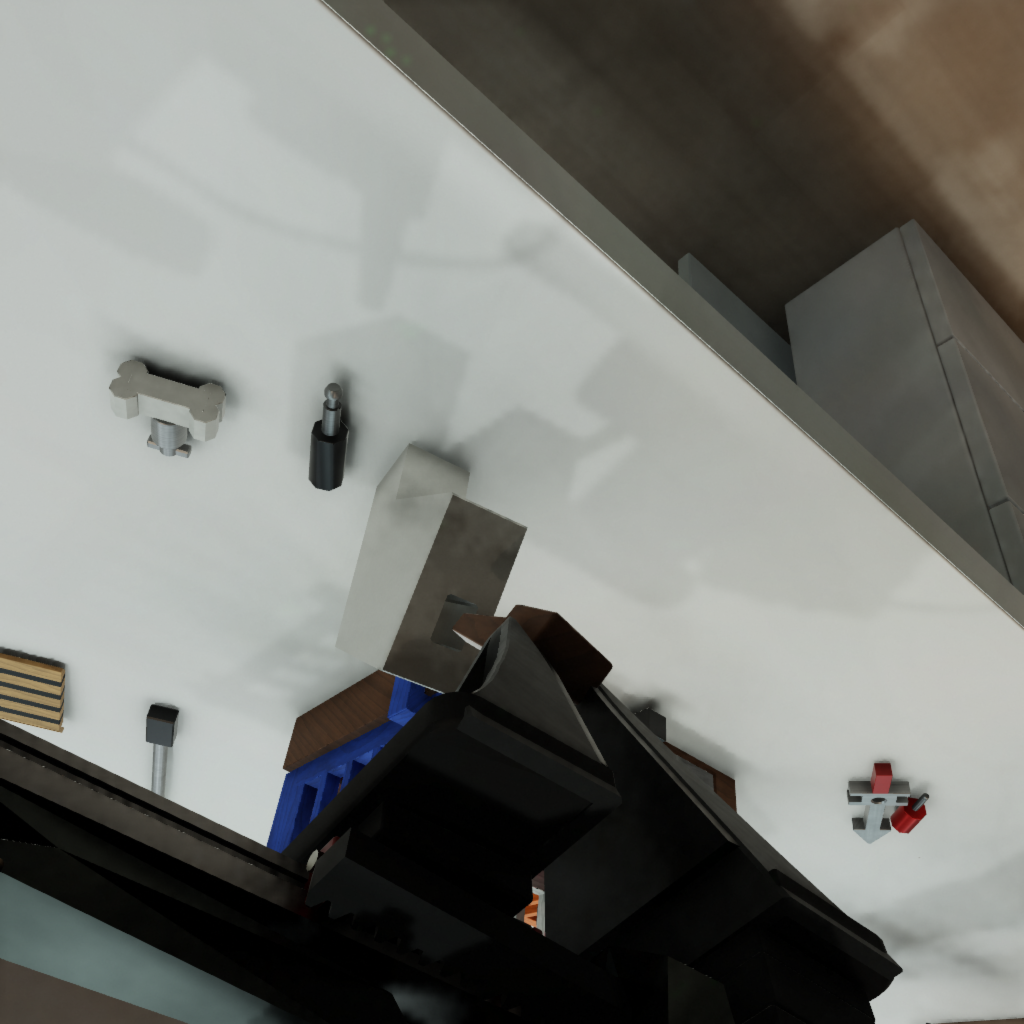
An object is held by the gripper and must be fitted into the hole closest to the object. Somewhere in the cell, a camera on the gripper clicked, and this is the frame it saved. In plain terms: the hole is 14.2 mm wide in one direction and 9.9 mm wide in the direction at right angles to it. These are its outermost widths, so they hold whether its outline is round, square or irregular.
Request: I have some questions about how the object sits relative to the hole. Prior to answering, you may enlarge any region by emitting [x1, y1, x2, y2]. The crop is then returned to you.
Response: [380, 560, 510, 690]
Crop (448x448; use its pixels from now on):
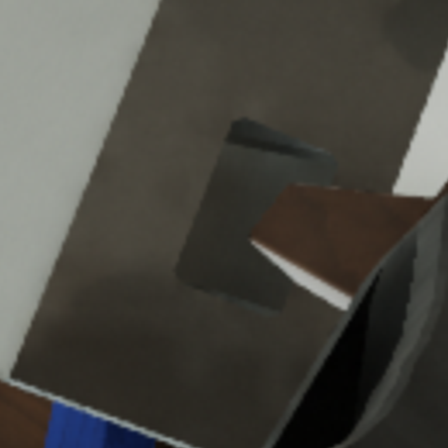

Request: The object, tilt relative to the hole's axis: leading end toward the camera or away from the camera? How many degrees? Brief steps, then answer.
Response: Leading end at (295, 232)
10 mm back along its center line: (343, 247)
If it were straight, that would be at (342, 245)
The difference has a component of 1.2 px away from the camera
At about 12.84 px/mm, that's 1.2 / 12.84 = 0.1 mm
Its rear end leans asin(0.1 / 10) = 1° that way, so its leading end points toward the camera
Final answer: 1° toward

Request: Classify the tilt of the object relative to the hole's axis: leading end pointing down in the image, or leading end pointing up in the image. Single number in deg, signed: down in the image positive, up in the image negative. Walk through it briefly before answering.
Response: Leading end at (295, 232)
10 mm back along its center line: (343, 247)
If it were straight, that would be at (342, 245)
The difference has a component of 2.5 px down in the image
At about 13.95 px/mm, that's 2.5 / 13.95 = 0.2 mm
Its rear end leans asin(0.2 / 10) = 1° that way, so its leading end points up in the image
Final answer: -1

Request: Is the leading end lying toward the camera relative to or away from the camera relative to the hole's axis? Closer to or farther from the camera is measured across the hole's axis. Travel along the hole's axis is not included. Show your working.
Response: Leading end at (295, 232), hole at (257, 217)
Gap along the axis ≈ 18.4 mm
Pushed straight in, it lands at (216, 211)
Its miss has a component of 41.1 px toward the camera
Scale that way ≈ 11.66 px/mm
Offset = 41.1 / 11.66 = 3.5 mm
Final answer: toward

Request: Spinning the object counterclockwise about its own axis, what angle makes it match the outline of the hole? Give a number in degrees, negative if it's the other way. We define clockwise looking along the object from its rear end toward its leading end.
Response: 18
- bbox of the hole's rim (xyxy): [170, 113, 341, 321]
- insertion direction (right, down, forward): [-0.39, 0.02, 0.92]
